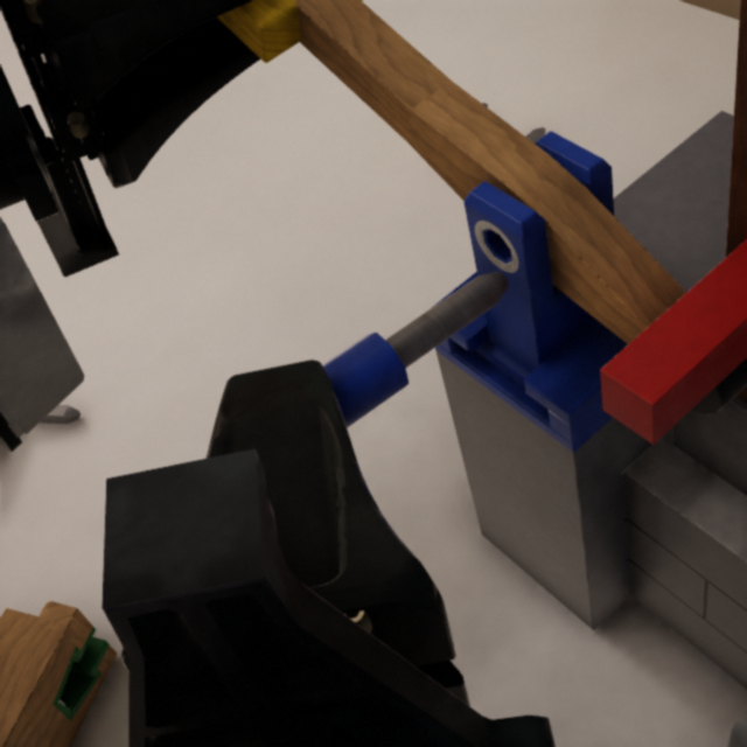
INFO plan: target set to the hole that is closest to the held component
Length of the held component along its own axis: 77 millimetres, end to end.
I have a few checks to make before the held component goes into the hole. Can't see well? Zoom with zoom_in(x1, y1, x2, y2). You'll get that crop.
zoom_in(330, 190, 550, 410)
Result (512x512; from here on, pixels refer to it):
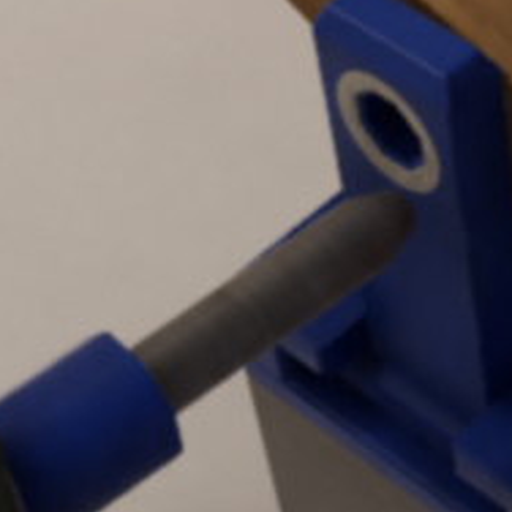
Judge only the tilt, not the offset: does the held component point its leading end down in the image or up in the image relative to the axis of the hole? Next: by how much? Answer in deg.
4 degrees down
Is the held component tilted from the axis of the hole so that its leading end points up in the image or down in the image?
down
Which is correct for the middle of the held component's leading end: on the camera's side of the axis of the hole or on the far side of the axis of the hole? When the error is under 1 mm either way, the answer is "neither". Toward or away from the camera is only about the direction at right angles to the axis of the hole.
camera's side
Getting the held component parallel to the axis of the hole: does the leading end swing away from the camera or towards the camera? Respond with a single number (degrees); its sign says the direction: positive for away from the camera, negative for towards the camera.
0
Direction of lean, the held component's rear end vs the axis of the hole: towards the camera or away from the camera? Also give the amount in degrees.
0 degrees
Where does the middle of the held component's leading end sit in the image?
[403, 207]
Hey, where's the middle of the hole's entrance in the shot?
[388, 131]
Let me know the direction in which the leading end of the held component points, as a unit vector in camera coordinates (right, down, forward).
[0.79, -0.55, 0.27]
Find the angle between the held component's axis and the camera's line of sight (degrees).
66
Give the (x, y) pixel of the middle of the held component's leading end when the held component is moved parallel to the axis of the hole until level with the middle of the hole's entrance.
[439, 177]
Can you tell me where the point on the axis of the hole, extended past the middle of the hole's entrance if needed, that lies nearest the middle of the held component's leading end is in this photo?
[351, 160]
